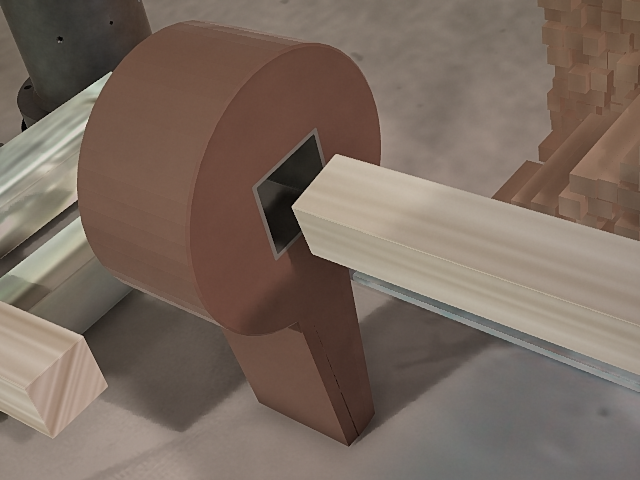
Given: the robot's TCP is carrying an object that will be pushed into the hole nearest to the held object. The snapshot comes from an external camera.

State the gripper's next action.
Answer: Roll the object 7° clockwise, as seen from its back end. Then slide it straight in.

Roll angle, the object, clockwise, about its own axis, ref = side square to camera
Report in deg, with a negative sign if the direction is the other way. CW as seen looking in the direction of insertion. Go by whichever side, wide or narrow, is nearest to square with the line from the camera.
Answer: 34
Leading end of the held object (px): (323, 204)
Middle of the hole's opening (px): (295, 194)
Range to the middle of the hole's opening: 22.8 cm
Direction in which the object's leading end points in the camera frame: [-0.78, -0.28, 0.56]
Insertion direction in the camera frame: [-0.78, -0.27, 0.56]
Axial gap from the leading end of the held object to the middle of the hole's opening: 8 mm
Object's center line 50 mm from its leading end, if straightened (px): (516, 265)
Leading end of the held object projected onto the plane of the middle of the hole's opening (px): (296, 195)
